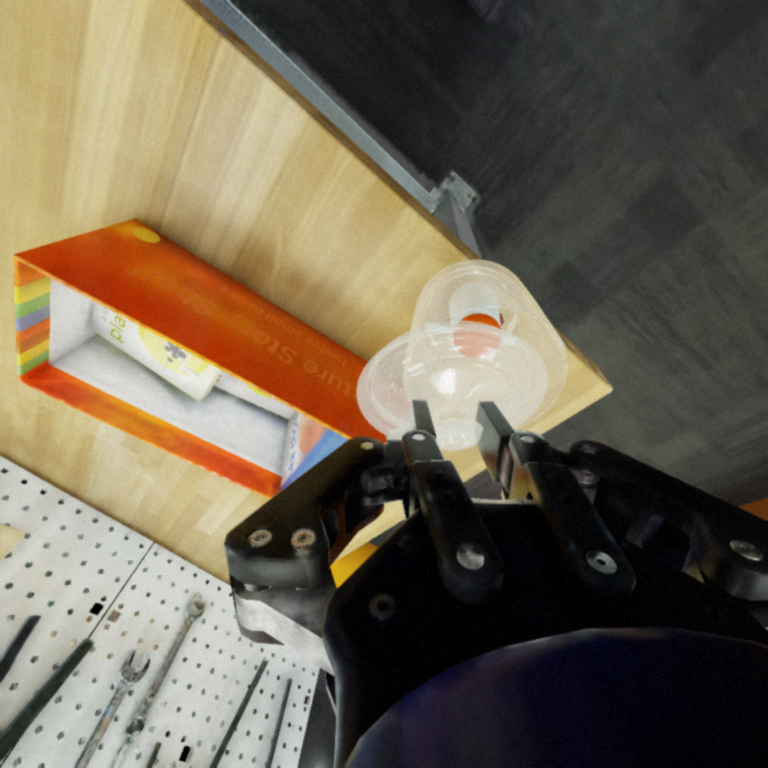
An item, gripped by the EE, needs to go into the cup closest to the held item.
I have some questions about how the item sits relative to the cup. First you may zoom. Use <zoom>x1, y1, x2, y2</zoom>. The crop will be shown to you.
<zoom>300, 160, 660, 520</zoom>
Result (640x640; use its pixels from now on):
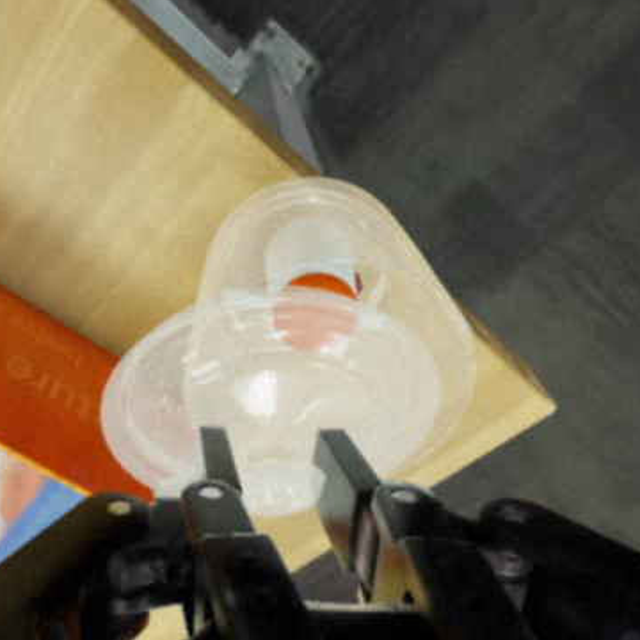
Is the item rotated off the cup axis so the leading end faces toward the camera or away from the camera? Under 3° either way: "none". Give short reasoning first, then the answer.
If it were straight, the item would be seen about 36° from end-on
It's seen about 49° from end-on
Its tail end leans 49 - 36 = 13° away from the camera, so its leading end points toward the camera
Final answer: Toward
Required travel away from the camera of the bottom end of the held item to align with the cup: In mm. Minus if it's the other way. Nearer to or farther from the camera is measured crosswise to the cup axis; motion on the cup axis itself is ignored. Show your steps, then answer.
Leading end at (262, 396), cup at (323, 390)
Gap along the axis ≈ 14.5 mm
Pushed straight in, it lands at (260, 369)
Its miss has a component of 28.6 px toward the camera
Scale that way ≈ 2.6 px/mm
Offset = 28.6 / 2.6 = 11.0 mm
Final answer: 11.0
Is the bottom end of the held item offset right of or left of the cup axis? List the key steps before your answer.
Leading end at (262, 396), cup at (323, 390)
Gap along the axis ≈ 14.5 mm
Pushed straight in, it lands at (260, 369)
Its miss has a component of 60.2 px left
Scale that way ≈ 3.25 px/mm
Offset = 60.2 / 3.25 = 18.5 mm
Final answer: Left
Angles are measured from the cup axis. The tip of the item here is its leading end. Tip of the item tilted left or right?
Left
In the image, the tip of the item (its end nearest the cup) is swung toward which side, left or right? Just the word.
left
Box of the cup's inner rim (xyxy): [189, 263, 471, 488]
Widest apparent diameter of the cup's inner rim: 285 px
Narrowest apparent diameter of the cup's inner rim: 222 px
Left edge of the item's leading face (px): (125, 416)
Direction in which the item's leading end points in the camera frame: [0.03, -0.75, 0.66]
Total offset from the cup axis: 21.5 mm
